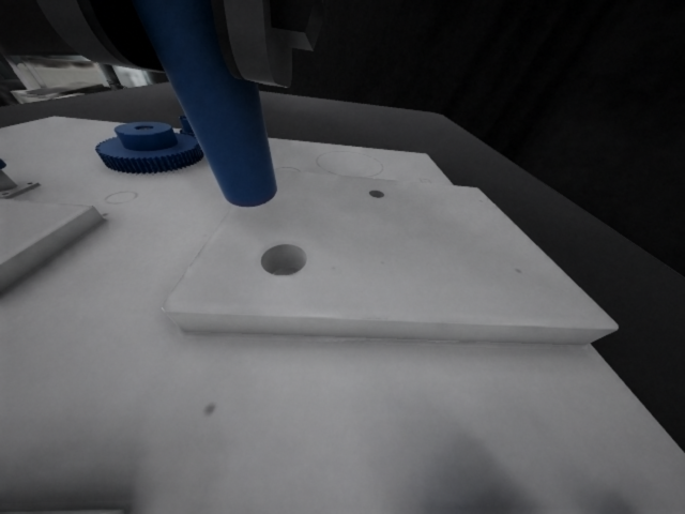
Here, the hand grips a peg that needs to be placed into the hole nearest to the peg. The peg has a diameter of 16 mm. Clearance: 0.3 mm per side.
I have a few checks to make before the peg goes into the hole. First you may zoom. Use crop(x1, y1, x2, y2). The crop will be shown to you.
crop(50, 0, 430, 380)
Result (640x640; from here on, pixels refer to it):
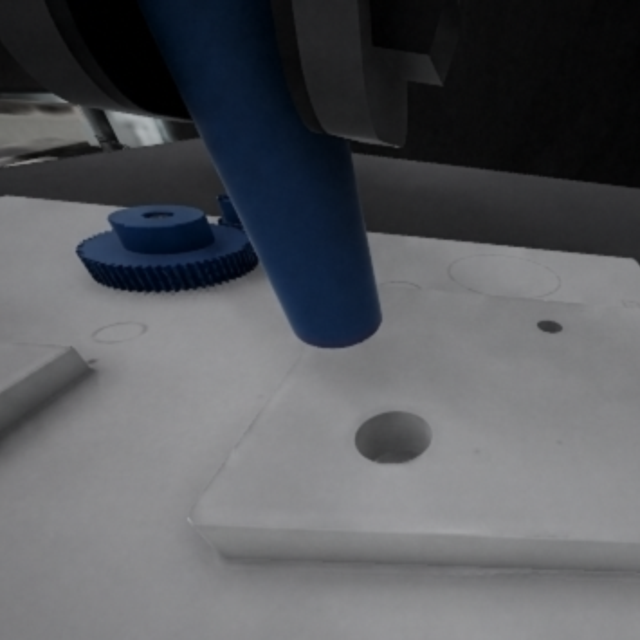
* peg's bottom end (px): (338, 319)
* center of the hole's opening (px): (394, 435)
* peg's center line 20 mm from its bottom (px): (300, 204)
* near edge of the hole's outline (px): (400, 462)
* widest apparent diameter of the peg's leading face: 91 px
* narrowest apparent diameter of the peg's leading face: 57 px
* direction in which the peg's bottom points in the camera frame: [-0.10, 0.54, 0.84]
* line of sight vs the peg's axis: 51.3°
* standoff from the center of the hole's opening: 24.8 mm
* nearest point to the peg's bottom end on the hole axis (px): (381, 336)
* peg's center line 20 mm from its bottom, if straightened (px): (310, 192)
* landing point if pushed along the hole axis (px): (359, 418)

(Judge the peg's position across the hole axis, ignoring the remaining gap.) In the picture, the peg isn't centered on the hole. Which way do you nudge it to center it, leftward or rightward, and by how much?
Rightward, 6.8 mm

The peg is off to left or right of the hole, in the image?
Left

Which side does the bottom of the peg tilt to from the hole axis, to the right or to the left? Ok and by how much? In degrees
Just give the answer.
3.9° right

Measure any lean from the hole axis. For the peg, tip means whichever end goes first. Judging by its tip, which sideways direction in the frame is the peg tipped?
Right

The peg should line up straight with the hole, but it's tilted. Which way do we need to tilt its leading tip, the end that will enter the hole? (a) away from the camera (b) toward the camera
b

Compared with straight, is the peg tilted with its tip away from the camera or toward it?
It's tilted with its tip away from the camera.

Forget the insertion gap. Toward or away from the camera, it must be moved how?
Toward the camera

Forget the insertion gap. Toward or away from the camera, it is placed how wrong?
Too far away from the camera
